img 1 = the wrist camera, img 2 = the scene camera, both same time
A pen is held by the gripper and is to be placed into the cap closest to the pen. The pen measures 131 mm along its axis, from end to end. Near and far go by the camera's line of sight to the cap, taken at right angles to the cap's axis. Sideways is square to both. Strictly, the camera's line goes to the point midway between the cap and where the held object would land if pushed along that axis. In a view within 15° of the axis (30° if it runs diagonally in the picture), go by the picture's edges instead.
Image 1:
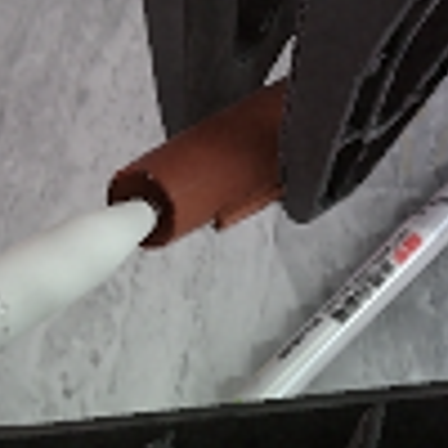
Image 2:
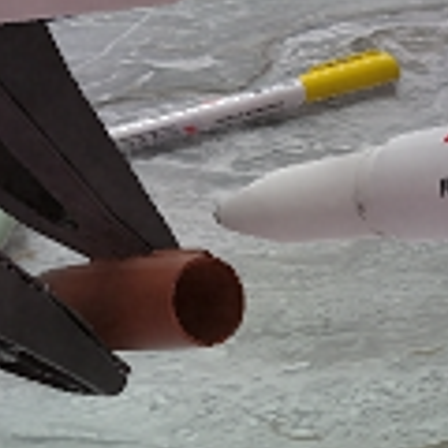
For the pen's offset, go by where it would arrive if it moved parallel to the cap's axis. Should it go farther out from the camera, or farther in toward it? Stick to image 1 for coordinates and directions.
Farther out from the camera, 9.8 mm.
